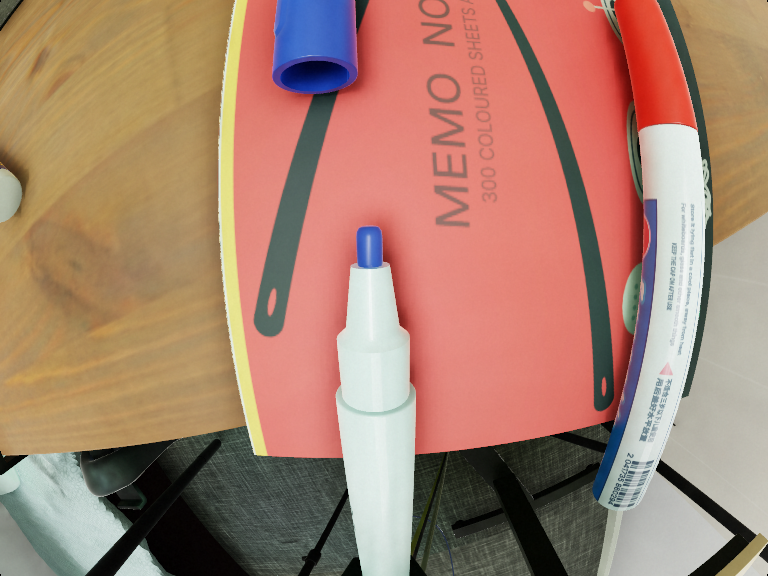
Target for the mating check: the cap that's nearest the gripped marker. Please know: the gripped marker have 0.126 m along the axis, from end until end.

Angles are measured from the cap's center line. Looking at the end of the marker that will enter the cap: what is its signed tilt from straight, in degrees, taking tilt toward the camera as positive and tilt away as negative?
7°
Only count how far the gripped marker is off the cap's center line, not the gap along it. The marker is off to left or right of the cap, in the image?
Right
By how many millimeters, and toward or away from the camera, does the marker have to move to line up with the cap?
5.1 mm away from the camera.
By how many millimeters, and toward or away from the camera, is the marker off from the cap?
5.1 mm toward the camera.
